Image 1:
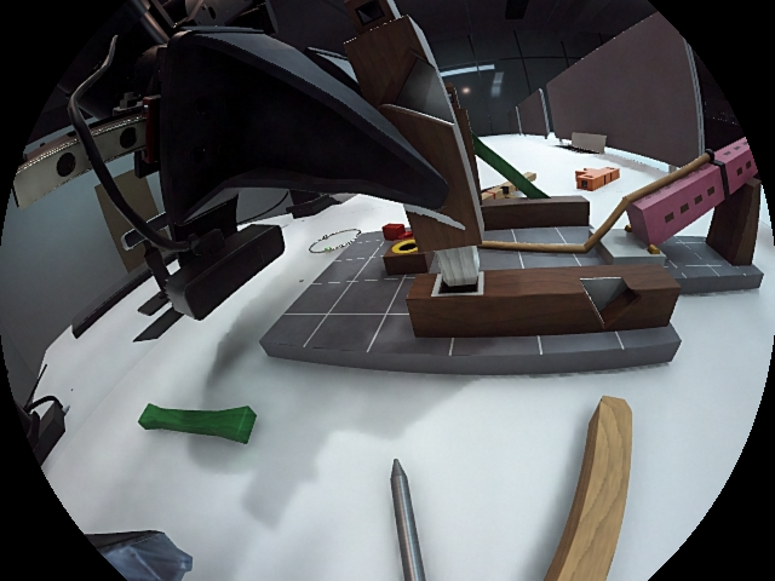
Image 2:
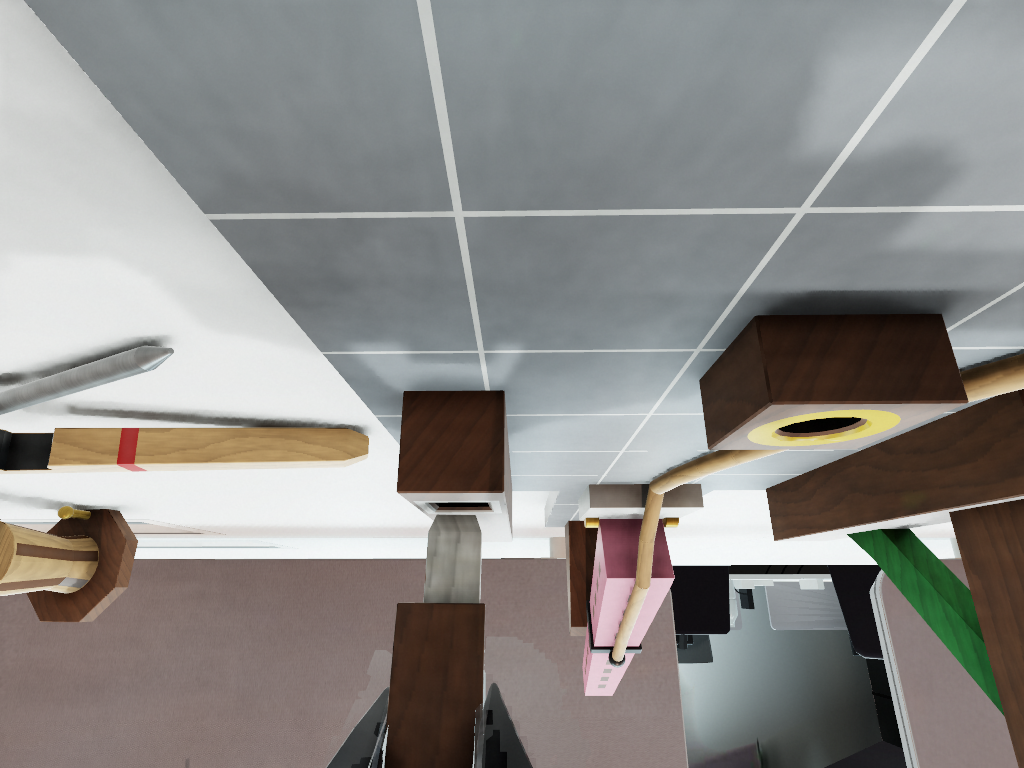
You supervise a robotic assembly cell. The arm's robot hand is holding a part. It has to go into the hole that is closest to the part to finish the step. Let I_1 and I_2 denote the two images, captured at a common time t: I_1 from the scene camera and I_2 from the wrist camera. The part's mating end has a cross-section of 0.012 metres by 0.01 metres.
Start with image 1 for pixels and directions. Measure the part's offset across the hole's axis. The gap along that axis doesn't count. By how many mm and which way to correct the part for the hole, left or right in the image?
2 mm left
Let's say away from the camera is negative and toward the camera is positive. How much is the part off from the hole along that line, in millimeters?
+1 mm
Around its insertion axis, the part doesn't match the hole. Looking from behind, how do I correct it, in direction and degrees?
Counter-clockwise by 3.5°
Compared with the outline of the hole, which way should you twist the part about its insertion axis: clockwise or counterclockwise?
Twist it counterclockwise.
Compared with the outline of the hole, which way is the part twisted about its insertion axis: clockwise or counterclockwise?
It's twisted clockwise.
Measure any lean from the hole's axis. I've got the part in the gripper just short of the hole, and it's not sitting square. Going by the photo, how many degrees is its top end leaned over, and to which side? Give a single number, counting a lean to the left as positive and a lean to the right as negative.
5.3°
